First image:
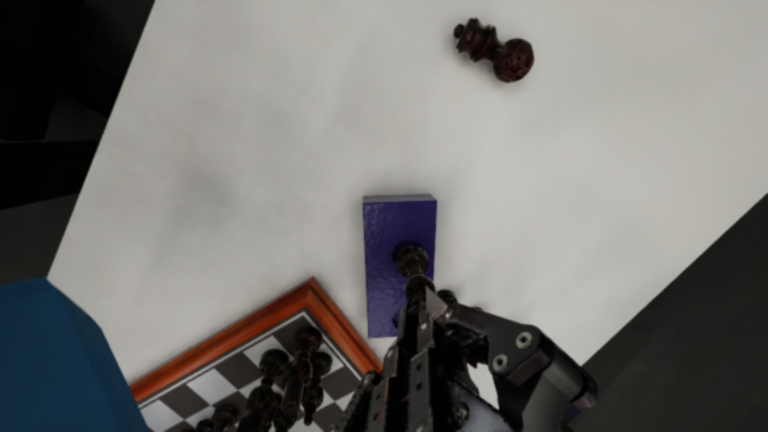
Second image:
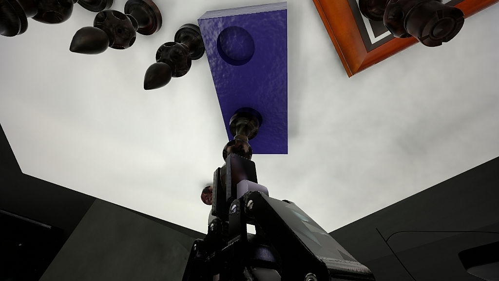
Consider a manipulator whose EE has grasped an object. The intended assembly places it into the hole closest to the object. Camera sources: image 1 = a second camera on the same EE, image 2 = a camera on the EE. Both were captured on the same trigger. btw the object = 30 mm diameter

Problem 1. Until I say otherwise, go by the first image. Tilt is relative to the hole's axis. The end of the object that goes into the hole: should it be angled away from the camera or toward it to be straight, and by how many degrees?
Away from the camera, 3°
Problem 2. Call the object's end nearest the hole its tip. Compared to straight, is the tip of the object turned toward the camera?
Yes
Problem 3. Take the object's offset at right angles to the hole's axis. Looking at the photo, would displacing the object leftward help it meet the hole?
Yes
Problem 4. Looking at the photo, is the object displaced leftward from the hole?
No
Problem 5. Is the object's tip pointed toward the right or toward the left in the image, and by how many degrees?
Toward the right, 3°
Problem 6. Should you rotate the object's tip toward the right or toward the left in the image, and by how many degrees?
Toward the left, 3°
